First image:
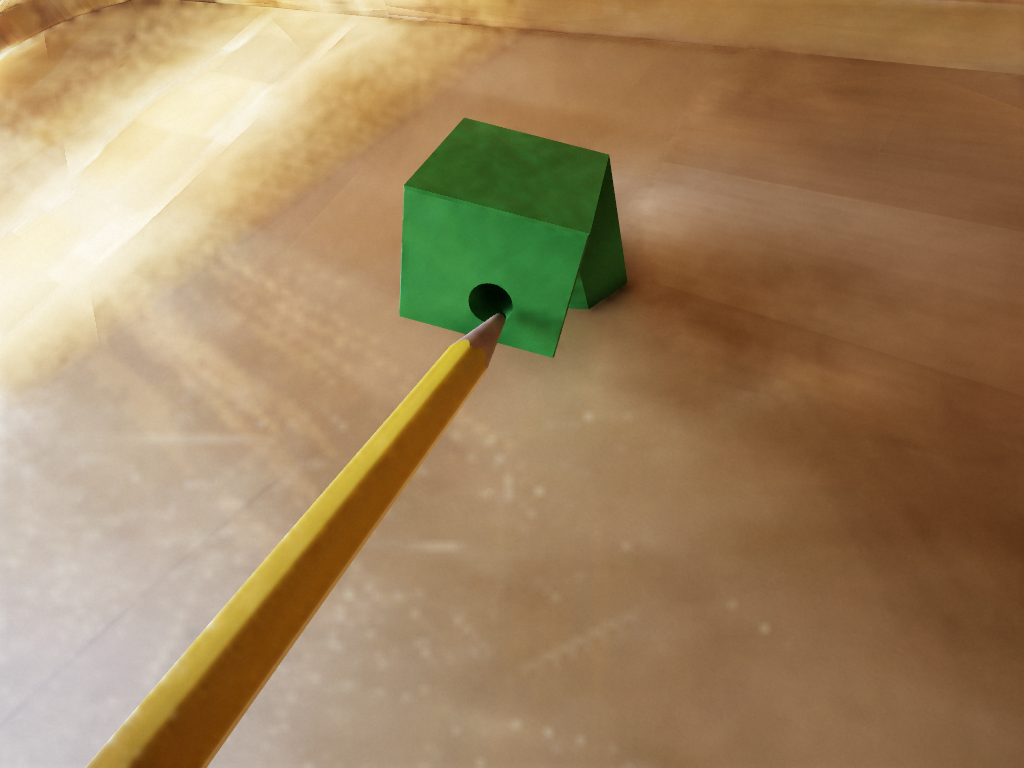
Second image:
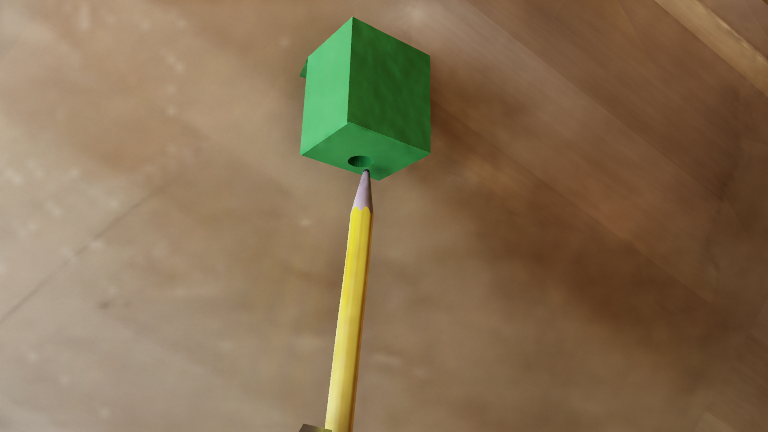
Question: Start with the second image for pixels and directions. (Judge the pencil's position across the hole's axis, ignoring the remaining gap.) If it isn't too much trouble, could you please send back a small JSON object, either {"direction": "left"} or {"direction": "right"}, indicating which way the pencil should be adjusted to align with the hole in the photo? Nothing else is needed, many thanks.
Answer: {"direction": "left"}

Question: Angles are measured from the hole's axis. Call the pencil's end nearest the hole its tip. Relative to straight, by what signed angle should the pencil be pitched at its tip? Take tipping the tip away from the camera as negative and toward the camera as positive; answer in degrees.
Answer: +9°

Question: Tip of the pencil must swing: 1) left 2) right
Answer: 1

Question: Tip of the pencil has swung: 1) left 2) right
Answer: 2

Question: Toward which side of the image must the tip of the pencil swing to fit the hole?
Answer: Left

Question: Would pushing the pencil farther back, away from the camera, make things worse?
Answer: Yes

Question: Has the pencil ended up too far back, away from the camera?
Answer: Yes
